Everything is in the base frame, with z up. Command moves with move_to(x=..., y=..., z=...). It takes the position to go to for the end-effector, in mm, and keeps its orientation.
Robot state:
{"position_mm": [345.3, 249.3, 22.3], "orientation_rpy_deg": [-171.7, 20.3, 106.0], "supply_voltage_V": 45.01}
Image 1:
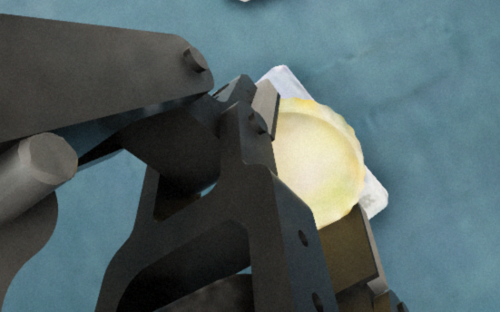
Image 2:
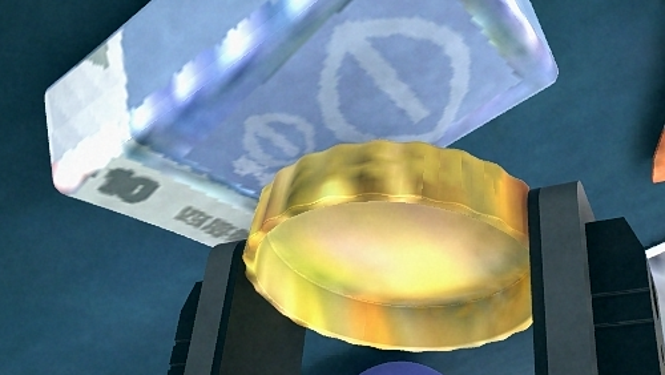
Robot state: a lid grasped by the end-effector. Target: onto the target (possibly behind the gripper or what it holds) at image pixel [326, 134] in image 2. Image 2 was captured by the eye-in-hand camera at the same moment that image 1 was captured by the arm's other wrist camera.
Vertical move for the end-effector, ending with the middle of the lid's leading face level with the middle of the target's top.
move_to(x=345.3, y=249.3, z=3.9)
